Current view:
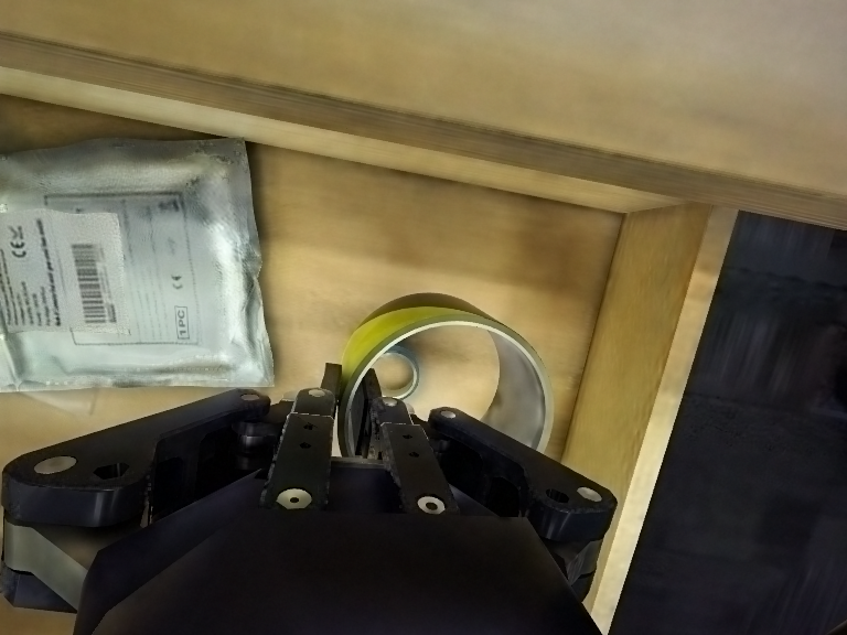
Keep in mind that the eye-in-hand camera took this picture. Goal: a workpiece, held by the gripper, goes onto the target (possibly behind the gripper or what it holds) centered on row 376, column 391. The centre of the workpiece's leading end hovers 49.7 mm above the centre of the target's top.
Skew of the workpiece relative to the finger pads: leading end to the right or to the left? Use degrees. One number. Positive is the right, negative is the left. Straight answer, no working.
0
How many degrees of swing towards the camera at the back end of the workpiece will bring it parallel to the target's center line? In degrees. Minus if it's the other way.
0
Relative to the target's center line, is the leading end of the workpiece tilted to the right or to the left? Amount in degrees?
10° left
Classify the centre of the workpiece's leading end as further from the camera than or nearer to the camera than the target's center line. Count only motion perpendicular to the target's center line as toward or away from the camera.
nearer
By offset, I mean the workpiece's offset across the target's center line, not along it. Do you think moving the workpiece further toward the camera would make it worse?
Yes
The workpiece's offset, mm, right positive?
19 mm
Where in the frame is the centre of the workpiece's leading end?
(426, 376)
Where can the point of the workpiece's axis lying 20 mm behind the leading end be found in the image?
(433, 391)
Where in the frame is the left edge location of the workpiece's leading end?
(339, 373)
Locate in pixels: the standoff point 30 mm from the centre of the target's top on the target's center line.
(388, 393)
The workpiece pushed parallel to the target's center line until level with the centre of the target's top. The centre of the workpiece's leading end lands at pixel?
(425, 350)
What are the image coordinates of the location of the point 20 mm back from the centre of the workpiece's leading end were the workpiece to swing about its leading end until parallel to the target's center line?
(426, 391)
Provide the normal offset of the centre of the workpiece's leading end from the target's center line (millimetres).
27
